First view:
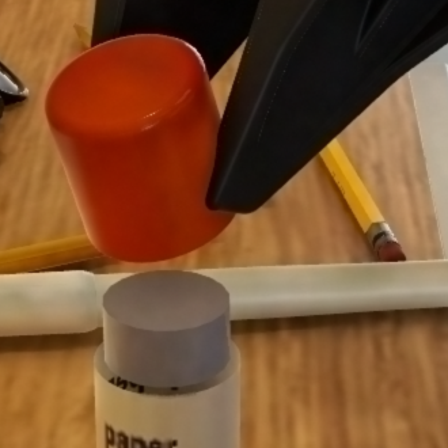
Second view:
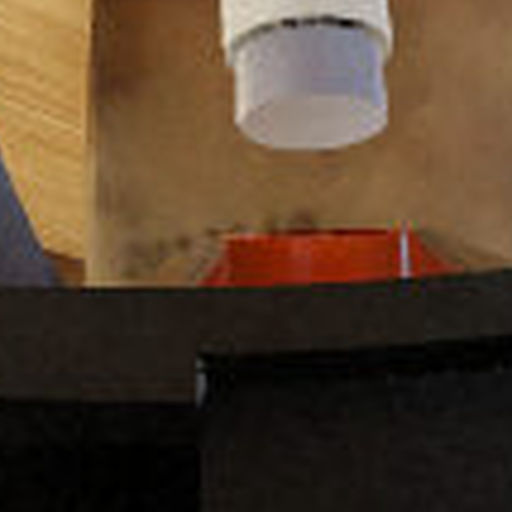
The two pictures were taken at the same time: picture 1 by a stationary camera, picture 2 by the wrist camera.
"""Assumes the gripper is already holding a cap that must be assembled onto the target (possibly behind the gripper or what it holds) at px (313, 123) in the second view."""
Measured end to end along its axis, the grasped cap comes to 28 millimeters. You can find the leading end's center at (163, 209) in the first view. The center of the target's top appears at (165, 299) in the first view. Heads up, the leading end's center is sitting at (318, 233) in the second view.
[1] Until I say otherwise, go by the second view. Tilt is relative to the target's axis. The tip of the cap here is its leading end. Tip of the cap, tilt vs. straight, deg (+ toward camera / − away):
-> 19°
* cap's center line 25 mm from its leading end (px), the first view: (123, 91)
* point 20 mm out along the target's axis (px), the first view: (163, 193)
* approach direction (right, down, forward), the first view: [0.04, 0.90, 0.43]
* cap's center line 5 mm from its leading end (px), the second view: (319, 267)
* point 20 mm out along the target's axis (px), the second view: (320, 252)
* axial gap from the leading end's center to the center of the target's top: 17.1 mm
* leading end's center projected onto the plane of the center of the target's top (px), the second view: (312, 123)
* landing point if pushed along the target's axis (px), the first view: (165, 299)
